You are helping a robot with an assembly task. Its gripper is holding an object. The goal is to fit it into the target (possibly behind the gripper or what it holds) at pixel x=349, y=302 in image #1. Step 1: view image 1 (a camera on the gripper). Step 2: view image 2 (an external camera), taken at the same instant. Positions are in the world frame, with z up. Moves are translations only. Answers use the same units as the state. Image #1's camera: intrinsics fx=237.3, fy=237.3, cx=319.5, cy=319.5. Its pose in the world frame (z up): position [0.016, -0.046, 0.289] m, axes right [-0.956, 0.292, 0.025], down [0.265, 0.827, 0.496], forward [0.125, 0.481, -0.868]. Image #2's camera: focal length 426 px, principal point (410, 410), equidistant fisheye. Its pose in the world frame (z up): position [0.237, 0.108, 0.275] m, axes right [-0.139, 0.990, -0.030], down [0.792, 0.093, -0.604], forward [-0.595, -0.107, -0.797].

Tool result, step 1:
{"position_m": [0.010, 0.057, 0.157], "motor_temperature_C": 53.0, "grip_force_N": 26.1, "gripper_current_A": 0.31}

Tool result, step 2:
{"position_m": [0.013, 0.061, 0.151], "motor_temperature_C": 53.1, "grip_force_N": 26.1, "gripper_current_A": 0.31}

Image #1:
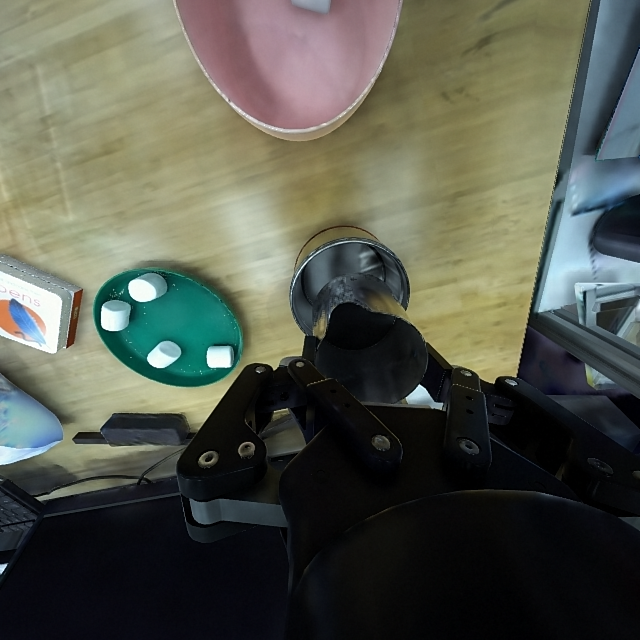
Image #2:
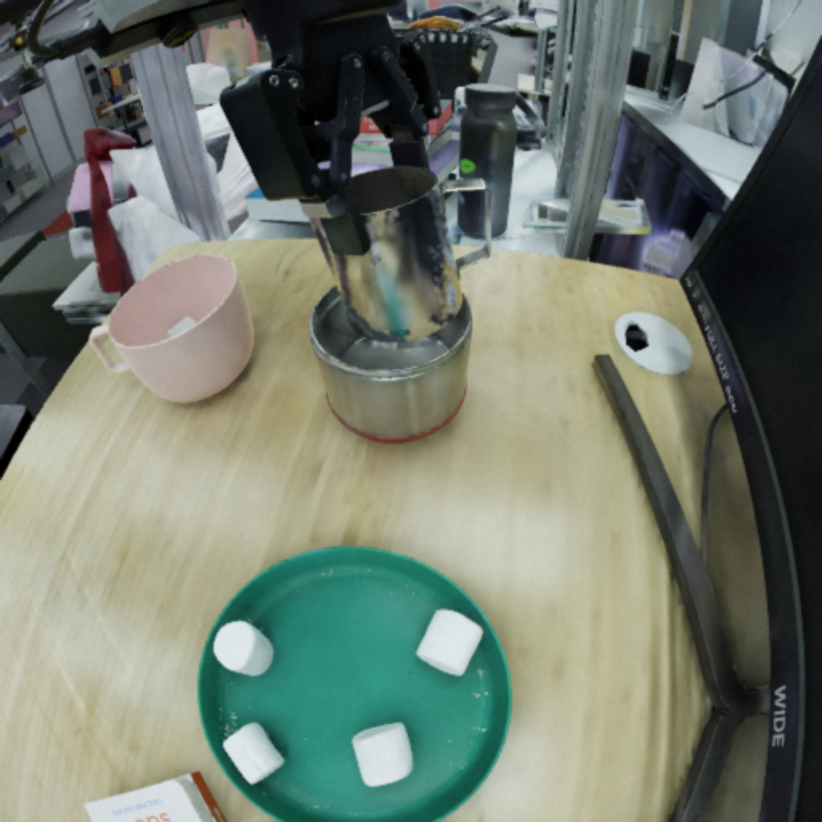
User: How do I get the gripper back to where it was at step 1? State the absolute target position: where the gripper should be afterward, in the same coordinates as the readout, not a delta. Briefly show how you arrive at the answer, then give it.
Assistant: Now at [0.013, 0.061, 0.151]
Move by [-0.003, -0.004, 0.006]
x: 0.013 - 0.003 = 0.010
y: 0.061 - 0.004 = 0.057
z: 0.151 + 0.006 = 0.157
Final answer: [0.010, 0.057, 0.157]
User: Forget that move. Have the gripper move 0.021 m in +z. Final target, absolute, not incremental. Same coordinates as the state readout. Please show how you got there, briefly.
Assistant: Now at [0.013, 0.061, 0.151]
Move by [0.000, 0.000, 0.021]
x: 0.013 + 0.000 = 0.013
y: 0.061 + 0.000 = 0.061
z: 0.151 + 0.021 = 0.172
Final answer: [0.013, 0.061, 0.172]
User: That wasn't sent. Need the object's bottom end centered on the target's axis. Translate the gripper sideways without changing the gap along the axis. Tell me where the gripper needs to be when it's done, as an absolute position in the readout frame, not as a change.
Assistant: [0.014, 0.051, 0.151]
